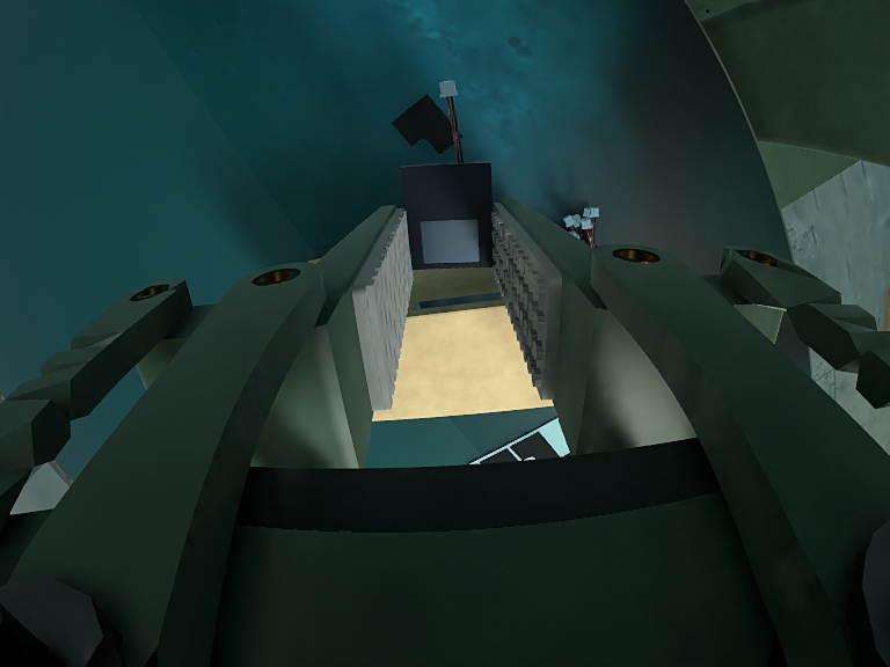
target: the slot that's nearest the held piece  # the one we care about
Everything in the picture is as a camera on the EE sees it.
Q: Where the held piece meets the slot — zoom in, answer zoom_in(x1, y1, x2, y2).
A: zoom_in(310, 80, 640, 410)
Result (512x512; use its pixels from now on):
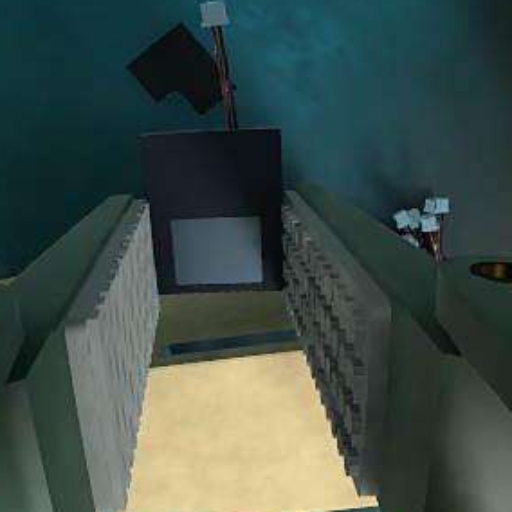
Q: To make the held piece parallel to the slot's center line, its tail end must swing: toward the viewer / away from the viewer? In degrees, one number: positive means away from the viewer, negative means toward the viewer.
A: 4
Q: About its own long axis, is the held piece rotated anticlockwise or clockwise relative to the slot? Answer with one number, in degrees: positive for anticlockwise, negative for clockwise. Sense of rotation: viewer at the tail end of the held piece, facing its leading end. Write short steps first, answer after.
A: Across its leading end, its midline runs from (156, 290) to (285, 286)
Matched to the slot, that would run from (156, 290) to (285, 286)
So it's rolled about 0°
=> 0
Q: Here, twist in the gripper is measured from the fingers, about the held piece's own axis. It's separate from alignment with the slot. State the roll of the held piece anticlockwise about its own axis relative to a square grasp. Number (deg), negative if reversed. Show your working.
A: Across its leading end, its midline runs from (156, 290) to (285, 286)
Square in the fingers, that would run from (156, 292) to (284, 284)
So it's rolled about 5° clockwise
=> -5
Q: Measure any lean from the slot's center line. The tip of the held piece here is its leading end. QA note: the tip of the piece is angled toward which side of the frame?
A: Left
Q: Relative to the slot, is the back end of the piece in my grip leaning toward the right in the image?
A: Yes
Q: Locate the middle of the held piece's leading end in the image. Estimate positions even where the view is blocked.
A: (220, 288)
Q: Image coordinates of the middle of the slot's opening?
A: (230, 342)
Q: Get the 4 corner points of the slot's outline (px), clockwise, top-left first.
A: (169, 344), (293, 329), (294, 340), (165, 356)
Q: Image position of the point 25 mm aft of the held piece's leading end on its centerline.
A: (212, 159)
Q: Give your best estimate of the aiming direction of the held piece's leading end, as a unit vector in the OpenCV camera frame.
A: [0.06, 0.87, 0.50]
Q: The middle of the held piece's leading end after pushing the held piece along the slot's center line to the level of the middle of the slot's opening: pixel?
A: (230, 347)
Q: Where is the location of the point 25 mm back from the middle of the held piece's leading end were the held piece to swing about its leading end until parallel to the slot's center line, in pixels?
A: (198, 160)
